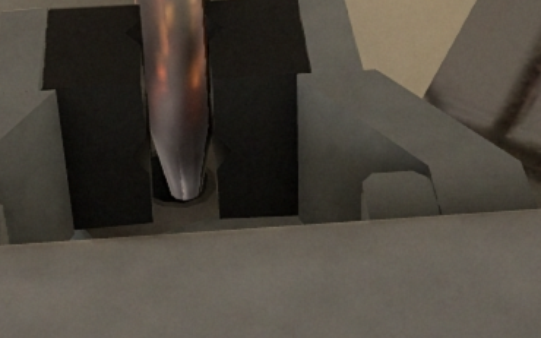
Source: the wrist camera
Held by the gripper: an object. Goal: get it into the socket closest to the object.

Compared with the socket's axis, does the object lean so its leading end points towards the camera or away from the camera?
towards

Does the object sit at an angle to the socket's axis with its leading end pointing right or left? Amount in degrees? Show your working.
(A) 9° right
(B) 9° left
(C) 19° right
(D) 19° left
Leading end at (186, 191)
20 mm back along its center line: (174, 33)
If it were straight, that would be at (203, 39)
The difference has a component of 29.8 px left
At about 9.46 px/mm, that's 29.8 / 9.46 = 3.2 mm
Its rear end leans asin(3.2 / 20) = 9° that way, so its leading end points right
Answer: A

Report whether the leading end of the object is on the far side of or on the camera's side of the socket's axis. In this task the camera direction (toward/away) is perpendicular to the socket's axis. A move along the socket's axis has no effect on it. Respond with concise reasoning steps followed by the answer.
Leading end at (186, 191), socket at (170, 178)
Gap along the axis ≈ 5.4 mm
Pushed straight in, it lands at (181, 229)
Its miss has a component of 49.0 px towards the camera
Scale that way ≈ 5.18 px/mm
Offset = 49.0 / 5.18 = 9.5 mm
Answer: camera's side
